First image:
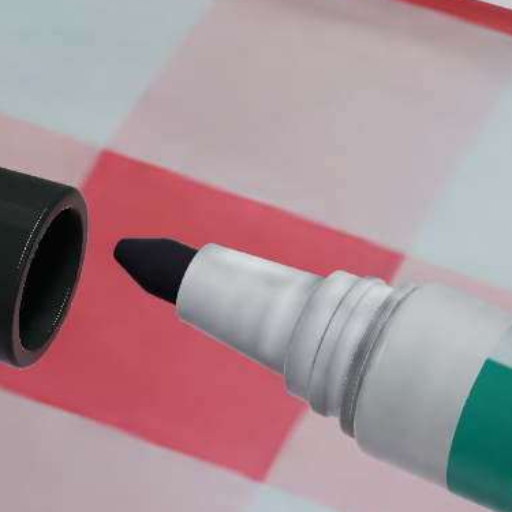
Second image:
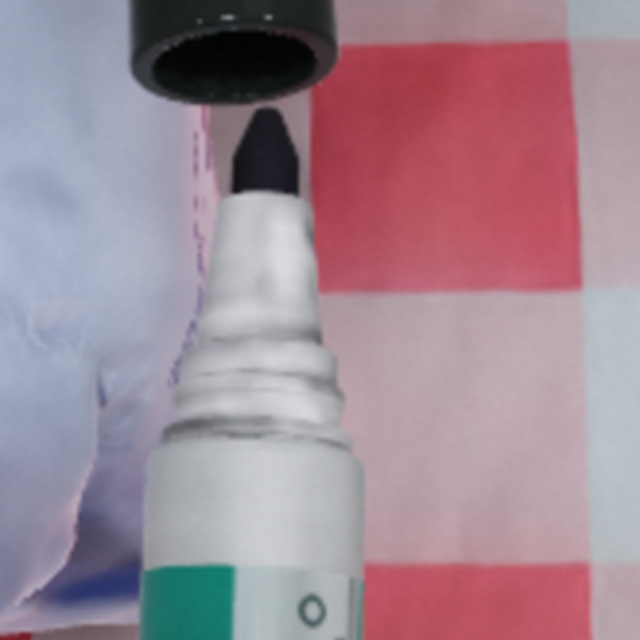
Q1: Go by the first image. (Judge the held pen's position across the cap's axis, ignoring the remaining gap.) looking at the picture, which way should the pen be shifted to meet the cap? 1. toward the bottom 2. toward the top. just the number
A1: 1

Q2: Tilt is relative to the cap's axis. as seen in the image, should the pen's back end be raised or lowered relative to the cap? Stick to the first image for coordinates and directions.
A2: it should be raised.

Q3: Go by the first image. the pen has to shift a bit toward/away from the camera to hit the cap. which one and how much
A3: away, 2.1 mm
